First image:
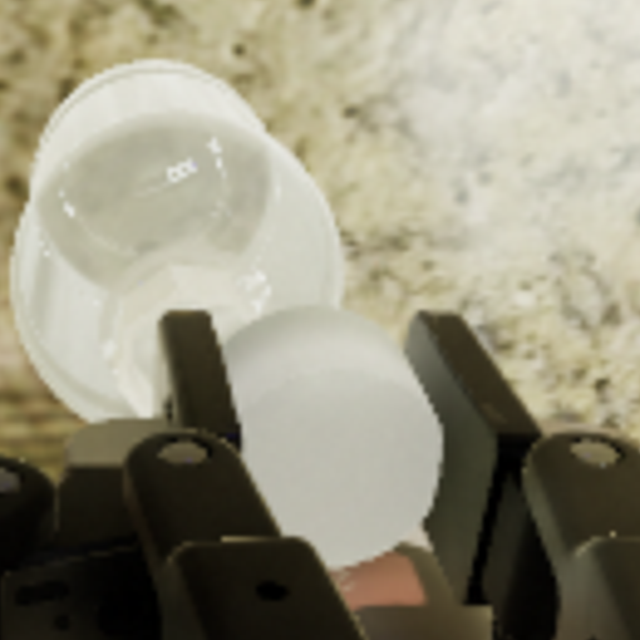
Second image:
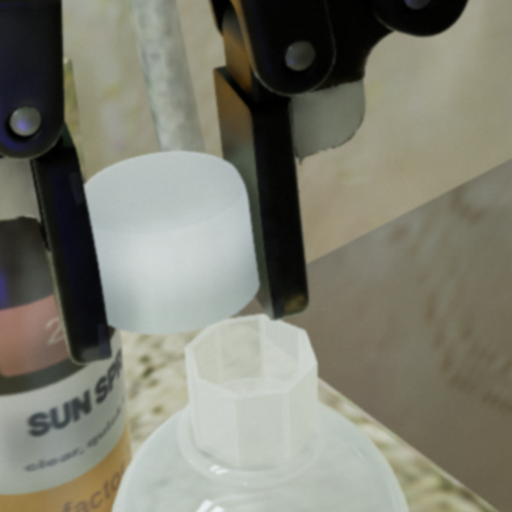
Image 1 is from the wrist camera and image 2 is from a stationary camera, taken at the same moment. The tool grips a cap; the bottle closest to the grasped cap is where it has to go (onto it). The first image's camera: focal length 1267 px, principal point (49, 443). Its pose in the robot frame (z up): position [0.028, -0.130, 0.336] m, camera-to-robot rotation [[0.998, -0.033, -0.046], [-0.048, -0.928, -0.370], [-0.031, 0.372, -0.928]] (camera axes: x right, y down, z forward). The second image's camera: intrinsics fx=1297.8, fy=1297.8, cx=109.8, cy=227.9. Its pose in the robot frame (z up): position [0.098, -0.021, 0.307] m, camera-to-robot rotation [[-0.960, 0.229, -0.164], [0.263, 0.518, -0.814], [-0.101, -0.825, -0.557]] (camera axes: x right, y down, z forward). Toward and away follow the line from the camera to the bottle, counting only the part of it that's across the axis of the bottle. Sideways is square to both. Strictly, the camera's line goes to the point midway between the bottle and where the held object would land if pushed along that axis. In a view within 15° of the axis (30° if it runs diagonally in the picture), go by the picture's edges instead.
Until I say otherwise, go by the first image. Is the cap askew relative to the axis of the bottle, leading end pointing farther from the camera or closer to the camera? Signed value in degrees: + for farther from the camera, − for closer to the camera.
-7
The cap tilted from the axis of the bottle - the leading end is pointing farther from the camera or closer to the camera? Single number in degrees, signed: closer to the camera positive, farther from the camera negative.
+7
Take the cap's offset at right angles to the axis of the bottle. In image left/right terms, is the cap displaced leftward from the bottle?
No
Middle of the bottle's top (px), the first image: (195, 367)
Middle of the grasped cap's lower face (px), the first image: (302, 406)
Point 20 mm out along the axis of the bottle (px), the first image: (207, 415)
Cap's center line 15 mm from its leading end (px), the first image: (323, 461)
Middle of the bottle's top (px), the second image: (249, 354)
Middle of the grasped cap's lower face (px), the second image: (173, 287)
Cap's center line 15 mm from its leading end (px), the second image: (161, 208)
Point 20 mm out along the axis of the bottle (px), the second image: (244, 263)
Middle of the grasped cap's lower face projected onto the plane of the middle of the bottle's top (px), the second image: (181, 373)
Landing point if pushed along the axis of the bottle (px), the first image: (282, 361)
